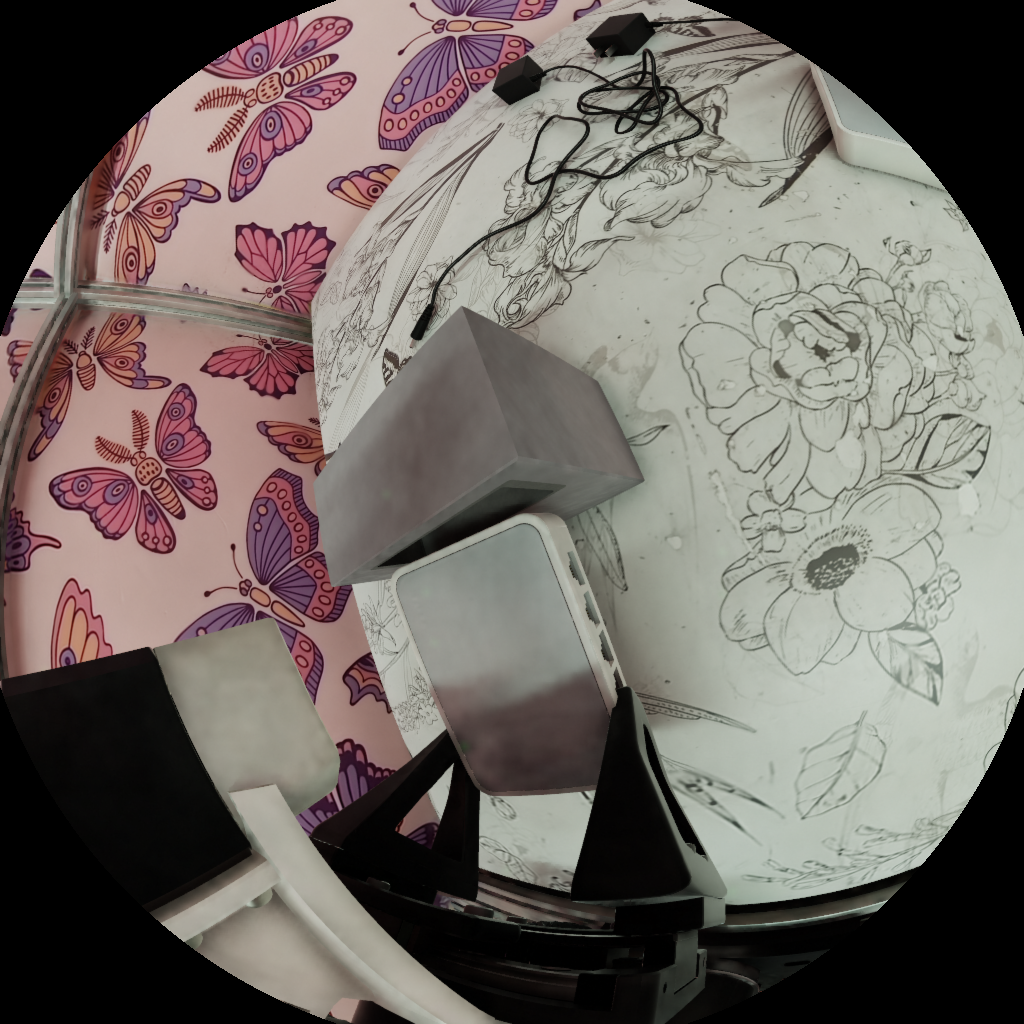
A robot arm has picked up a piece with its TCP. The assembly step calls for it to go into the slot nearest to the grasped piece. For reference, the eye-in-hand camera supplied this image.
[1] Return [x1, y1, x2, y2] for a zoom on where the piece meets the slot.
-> [230, 370, 690, 830]
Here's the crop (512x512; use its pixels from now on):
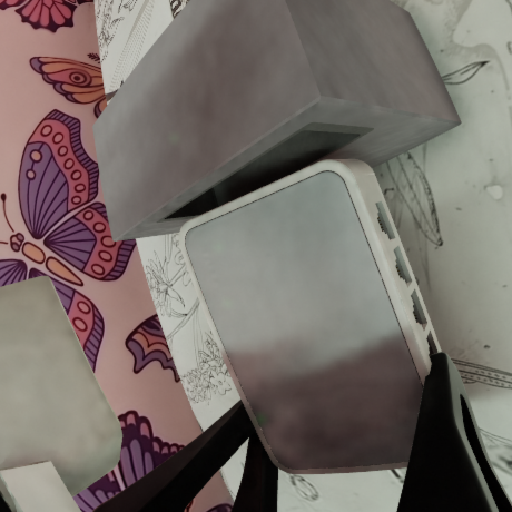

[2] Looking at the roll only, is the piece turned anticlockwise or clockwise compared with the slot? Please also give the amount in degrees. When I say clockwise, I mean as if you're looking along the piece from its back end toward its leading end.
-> Clockwise, 14.0 deg

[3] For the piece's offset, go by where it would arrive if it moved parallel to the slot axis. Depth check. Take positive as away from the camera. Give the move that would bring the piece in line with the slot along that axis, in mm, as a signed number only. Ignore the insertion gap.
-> -4.8

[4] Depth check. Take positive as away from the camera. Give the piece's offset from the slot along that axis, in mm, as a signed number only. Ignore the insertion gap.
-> +4.8

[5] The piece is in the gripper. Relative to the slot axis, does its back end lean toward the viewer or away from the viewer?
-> Away

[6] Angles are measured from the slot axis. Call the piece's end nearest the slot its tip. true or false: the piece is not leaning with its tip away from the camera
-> true

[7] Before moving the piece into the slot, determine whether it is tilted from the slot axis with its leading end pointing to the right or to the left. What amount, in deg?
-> Left, 2.9 deg

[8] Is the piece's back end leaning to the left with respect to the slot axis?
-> No

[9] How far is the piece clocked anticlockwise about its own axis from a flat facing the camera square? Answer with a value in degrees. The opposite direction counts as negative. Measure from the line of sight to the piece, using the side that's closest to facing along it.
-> 30.6
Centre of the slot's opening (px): (251, 181)
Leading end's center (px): (264, 191)
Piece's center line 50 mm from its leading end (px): (319, 335)
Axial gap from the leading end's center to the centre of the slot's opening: 3.1 mm
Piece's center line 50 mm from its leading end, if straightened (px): (312, 341)
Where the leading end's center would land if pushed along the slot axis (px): (261, 182)
